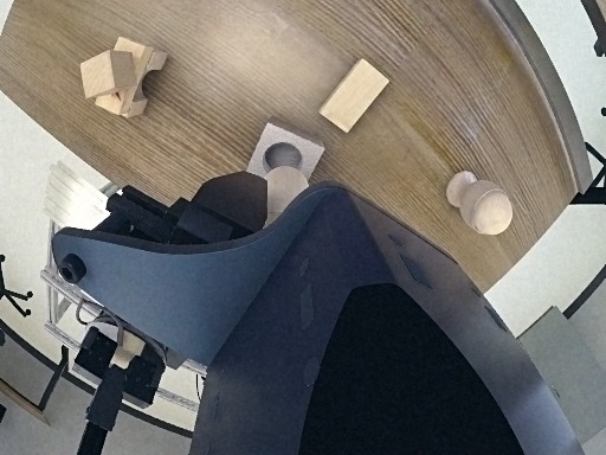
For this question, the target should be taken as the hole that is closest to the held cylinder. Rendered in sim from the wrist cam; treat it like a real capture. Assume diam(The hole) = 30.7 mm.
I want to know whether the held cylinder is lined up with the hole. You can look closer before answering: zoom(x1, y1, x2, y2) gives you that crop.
zoom(190, 110, 350, 270)
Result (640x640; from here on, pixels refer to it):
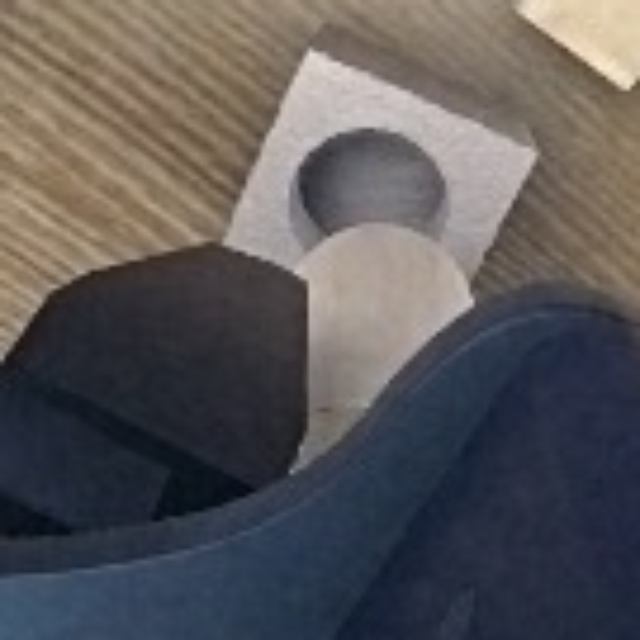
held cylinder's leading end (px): (377,317)
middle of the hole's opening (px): (368,206)
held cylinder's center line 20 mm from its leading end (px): (378,349)
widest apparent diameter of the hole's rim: 161 px
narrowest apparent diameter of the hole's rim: 153 px
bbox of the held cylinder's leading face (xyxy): [283, 223, 472, 406]
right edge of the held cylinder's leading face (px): (471,325)
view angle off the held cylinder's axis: 13°
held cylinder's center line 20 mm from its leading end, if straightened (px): (374,369)
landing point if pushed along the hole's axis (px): (383,239)
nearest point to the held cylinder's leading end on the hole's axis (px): (359,278)

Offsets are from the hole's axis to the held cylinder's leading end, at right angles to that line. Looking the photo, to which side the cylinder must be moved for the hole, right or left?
Left

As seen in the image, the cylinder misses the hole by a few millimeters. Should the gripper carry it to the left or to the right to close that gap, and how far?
To the left, 3 mm

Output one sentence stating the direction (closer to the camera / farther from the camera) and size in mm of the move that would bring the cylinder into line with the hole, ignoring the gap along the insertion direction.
Move it 6 mm closer to the camera.

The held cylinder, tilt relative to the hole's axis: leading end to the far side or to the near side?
far side
